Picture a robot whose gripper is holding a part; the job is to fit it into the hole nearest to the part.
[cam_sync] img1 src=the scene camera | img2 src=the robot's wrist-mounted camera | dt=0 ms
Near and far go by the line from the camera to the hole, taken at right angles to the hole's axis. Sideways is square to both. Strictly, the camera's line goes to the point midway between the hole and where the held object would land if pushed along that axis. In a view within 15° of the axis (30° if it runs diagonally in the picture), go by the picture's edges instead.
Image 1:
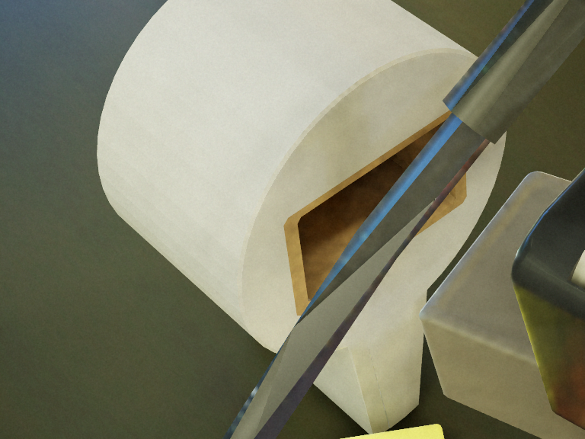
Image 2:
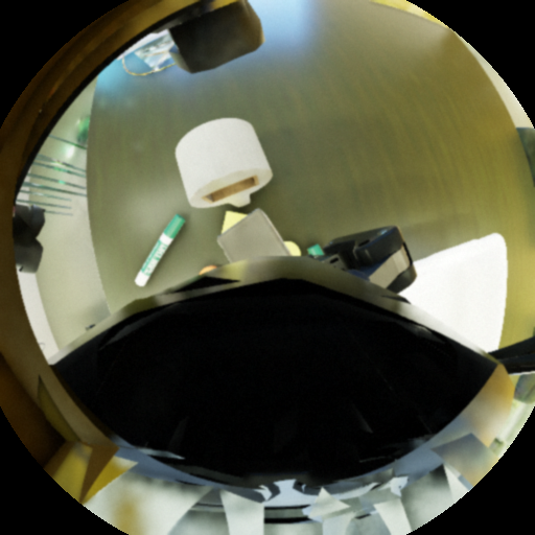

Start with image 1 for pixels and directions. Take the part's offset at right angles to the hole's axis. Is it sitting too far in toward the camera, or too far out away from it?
Too far in toward the camera
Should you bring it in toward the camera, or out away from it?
Out away from it
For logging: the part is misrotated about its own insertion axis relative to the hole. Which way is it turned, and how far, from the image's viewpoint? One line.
counterclockwise 5.9 degrees
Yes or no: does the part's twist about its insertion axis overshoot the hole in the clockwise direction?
No
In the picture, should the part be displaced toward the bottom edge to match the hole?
Yes
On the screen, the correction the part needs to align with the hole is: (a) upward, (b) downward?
(b) downward
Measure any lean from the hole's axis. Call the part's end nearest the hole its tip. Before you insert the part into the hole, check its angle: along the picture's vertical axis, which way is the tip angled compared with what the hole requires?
Down
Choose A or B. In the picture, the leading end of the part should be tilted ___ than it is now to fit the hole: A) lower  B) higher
B
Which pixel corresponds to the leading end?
(485, 280)
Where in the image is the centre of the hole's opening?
(380, 210)
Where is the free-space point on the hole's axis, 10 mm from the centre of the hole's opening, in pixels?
(409, 232)
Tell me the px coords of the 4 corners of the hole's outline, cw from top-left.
(296, 219), (452, 115), (455, 201), (308, 304)
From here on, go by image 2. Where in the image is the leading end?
(241, 224)
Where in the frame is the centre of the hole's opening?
(231, 190)
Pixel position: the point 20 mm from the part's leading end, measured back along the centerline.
(252, 243)
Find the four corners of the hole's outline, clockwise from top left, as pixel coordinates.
(204, 196), (253, 176), (256, 185), (213, 202)
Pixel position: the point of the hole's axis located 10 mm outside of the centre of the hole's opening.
(234, 199)
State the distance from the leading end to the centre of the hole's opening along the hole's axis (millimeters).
36.1 mm
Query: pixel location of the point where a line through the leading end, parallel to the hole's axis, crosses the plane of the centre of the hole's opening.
(228, 189)
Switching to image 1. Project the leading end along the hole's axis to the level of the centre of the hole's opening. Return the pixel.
(373, 195)
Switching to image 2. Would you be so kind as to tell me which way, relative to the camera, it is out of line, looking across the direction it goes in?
Toward the camera
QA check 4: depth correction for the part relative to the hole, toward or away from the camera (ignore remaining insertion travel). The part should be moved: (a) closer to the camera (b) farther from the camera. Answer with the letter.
b
